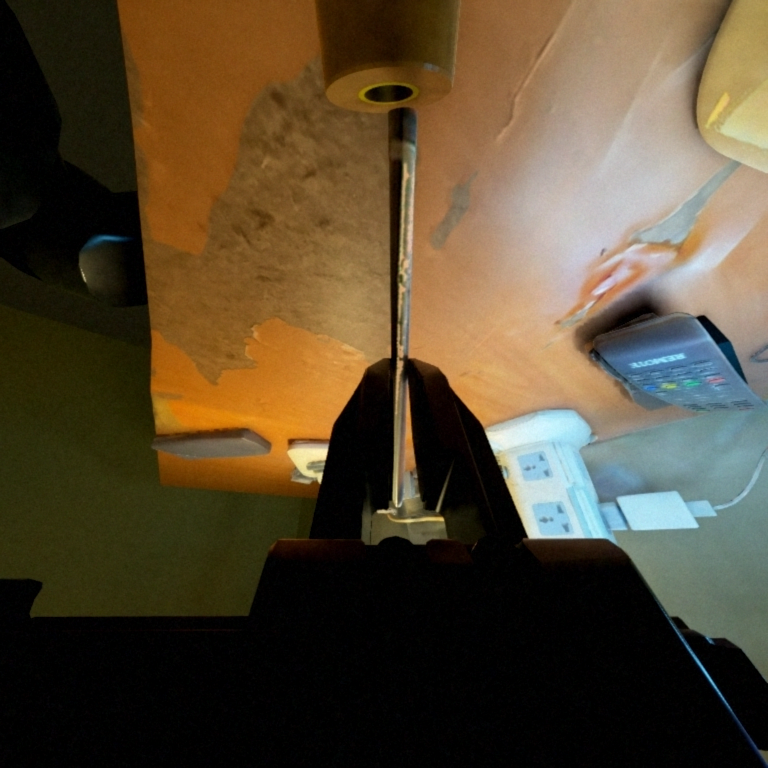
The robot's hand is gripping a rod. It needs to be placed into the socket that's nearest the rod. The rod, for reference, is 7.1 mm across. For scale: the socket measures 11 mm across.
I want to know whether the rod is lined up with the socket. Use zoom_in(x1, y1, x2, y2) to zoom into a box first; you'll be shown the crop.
zoom_in(300, 70, 500, 270)
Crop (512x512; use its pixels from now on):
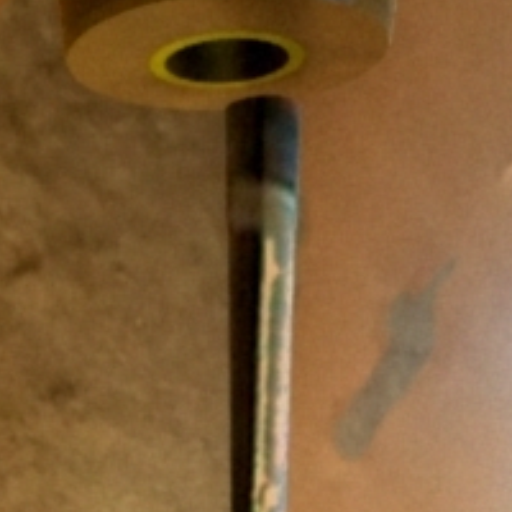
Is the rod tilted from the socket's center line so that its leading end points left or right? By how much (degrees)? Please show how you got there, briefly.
Leading end at (262, 109)
20 mm back along its center line: (259, 368)
If it were straight, that would be at (260, 368)
The difference has a component of 1.5 px left
At about 8.92 px/mm, that's 1.5 / 8.92 = 0.2 mm
Its tail end leans asin(0.2 / 20) = 1° that way, so its leading end points right
Final answer: Right, 1°
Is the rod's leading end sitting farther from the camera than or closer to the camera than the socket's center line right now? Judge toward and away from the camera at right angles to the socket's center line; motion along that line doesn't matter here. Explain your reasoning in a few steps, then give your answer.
Leading end at (262, 109), socket at (226, 62)
Gap along the axis ≈ 2.4 mm
Pushed straight in, it lands at (262, 70)
Its miss has a component of 10.1 px farther from the camera
Scale that way ≈ 3.87 px/mm
Offset = 10.1 / 3.87 = 2.6 mm
Final answer: Farther
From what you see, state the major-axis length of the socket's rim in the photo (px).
126 px
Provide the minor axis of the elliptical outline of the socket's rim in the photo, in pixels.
45 px
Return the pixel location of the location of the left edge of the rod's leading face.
(224, 111)
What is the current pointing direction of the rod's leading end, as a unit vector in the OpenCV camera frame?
[-0.03, -0.82, -0.56]
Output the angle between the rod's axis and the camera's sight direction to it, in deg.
76°
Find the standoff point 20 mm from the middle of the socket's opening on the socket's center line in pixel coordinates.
(231, 343)
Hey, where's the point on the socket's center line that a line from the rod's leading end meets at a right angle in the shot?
(227, 103)
